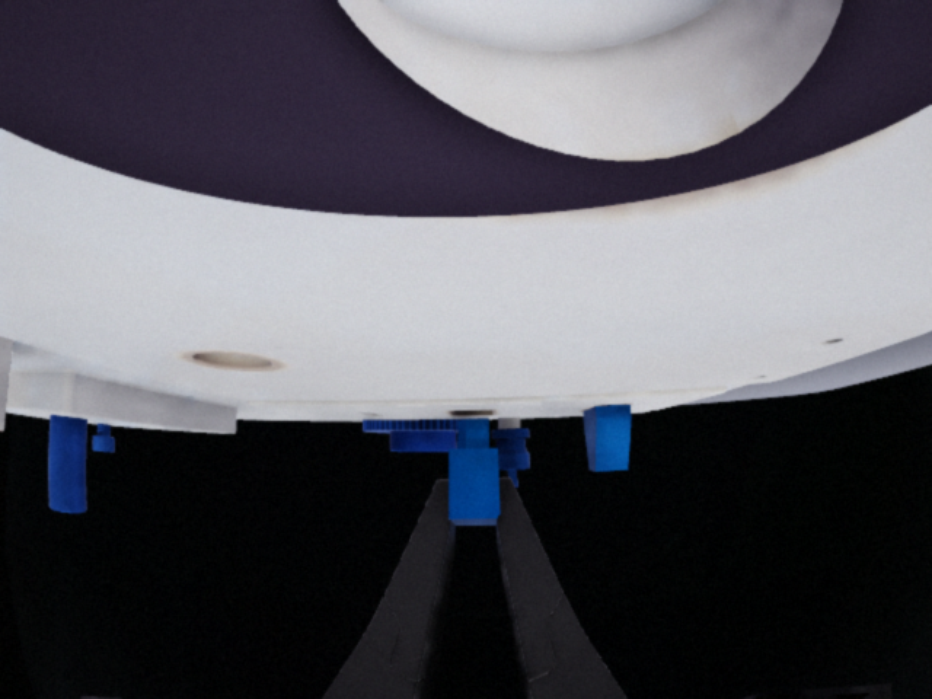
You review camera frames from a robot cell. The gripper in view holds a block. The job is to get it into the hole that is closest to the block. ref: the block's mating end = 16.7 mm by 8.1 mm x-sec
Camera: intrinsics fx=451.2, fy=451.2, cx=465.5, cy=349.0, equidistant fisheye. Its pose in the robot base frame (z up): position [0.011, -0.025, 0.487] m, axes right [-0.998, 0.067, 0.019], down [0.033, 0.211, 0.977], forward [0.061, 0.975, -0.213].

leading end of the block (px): (473, 427)
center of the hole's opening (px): (471, 413)
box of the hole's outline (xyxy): [448, 410, 492, 415]
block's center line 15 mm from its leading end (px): (474, 481)
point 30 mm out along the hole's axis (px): (473, 522)
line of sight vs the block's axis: 73°
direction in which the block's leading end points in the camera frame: [-0.01, -0.89, 0.45]
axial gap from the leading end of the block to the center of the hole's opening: 4 mm
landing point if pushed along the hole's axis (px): (472, 413)
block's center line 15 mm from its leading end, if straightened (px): (474, 482)
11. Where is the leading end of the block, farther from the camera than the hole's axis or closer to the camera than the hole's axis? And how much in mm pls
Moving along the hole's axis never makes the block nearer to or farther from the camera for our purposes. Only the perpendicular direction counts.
Unclear from this view: somewhere between 17 mm closer and 6 mm farther. A closer look or another angle would help.
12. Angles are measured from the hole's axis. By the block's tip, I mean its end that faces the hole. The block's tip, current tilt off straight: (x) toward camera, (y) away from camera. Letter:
y
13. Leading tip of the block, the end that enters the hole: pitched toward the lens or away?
Away
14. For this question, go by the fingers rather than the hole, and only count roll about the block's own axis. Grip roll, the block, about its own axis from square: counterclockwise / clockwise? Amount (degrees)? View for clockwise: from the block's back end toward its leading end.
3° clockwise
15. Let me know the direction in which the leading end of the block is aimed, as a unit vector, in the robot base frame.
[0.01, 0.25, -0.97]
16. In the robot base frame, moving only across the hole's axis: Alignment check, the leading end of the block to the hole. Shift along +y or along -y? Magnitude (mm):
Hard to tell from this view: probably between 11 mm -y and 8 mm +y. I'd look again from closer, or from another side.
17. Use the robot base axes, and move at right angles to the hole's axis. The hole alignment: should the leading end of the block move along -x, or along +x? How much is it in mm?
0 mm
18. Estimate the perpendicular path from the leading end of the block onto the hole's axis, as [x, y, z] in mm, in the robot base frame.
[0.3, -0.4, 0.0]
